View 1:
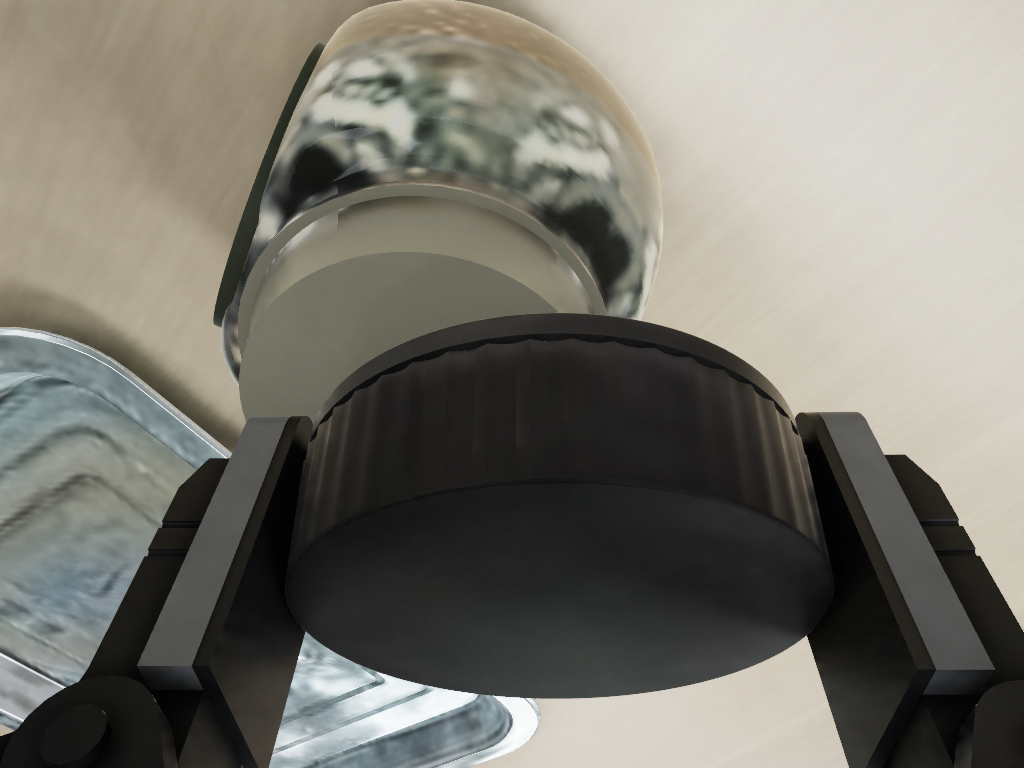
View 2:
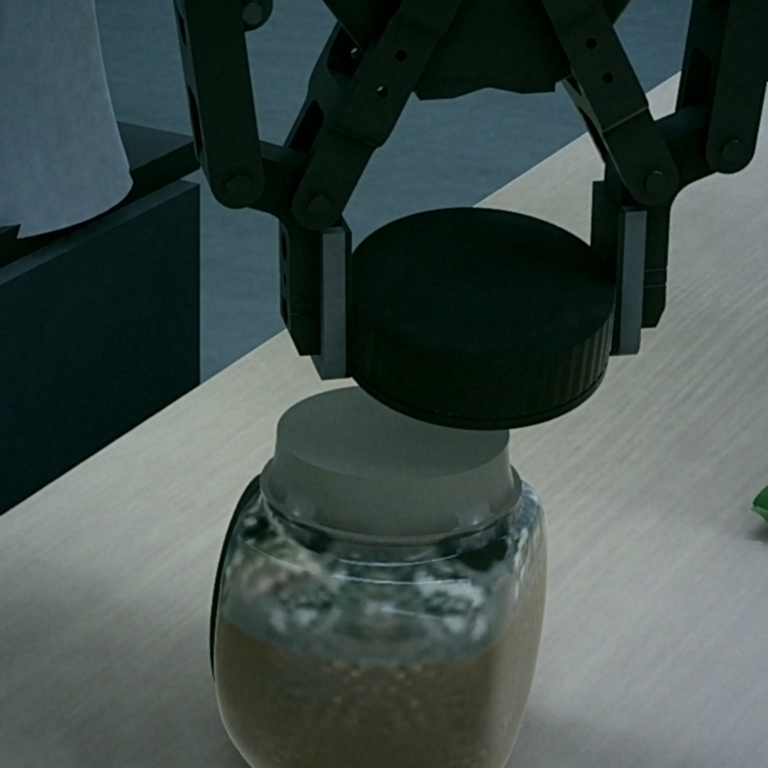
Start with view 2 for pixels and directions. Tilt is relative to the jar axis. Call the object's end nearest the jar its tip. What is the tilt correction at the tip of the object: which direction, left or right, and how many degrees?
Right, 2°
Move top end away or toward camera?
away
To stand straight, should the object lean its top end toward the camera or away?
away
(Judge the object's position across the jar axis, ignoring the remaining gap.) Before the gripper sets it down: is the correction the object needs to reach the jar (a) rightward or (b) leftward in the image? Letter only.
b
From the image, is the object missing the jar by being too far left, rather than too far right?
No
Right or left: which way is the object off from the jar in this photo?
It's off to the right.
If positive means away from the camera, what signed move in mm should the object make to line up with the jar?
-7.7 mm
